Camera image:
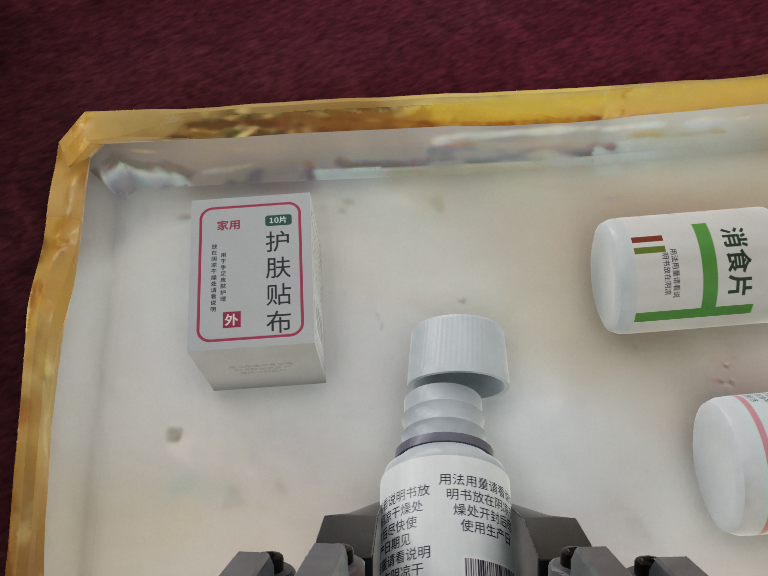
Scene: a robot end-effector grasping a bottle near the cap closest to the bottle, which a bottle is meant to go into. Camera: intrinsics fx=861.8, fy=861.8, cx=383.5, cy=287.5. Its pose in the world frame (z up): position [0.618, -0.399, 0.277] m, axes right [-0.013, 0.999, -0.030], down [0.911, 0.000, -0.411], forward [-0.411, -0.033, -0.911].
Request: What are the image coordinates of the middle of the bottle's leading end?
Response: (442, 403)

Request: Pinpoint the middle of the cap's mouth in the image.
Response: (458, 387)

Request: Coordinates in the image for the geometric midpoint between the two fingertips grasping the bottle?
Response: (444, 513)

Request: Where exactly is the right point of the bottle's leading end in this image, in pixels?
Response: (481, 402)

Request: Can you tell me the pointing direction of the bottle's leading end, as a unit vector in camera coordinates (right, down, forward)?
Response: [0.02, -0.79, 0.62]

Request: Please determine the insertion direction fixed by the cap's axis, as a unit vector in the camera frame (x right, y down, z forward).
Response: [0.02, -0.91, 0.41]

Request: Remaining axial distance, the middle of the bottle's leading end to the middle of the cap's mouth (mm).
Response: 4.6 mm

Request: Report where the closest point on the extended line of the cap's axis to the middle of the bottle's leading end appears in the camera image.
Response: (458, 403)

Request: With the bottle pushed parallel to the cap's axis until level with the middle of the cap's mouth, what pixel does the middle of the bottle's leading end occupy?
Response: (442, 387)

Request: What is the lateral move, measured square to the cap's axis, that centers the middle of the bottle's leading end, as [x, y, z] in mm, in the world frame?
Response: [0.0, 4.4, 0.2]

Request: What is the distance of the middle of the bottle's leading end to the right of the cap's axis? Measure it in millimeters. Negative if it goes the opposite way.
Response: -4.4

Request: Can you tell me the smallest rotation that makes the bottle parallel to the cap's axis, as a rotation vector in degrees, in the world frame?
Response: [0, 14, 0]

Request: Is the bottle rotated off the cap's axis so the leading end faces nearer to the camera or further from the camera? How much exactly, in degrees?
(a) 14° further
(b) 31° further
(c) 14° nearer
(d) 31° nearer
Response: a

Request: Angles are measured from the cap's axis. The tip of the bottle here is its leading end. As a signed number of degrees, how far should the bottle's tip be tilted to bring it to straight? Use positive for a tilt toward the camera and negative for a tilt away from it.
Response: +14°

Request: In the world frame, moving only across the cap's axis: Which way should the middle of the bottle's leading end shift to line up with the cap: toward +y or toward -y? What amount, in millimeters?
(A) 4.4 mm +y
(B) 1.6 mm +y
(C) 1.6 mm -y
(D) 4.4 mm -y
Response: A

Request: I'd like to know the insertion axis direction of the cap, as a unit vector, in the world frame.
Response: [-1.00, 0.01, 0.00]

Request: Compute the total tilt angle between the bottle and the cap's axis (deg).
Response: 14°
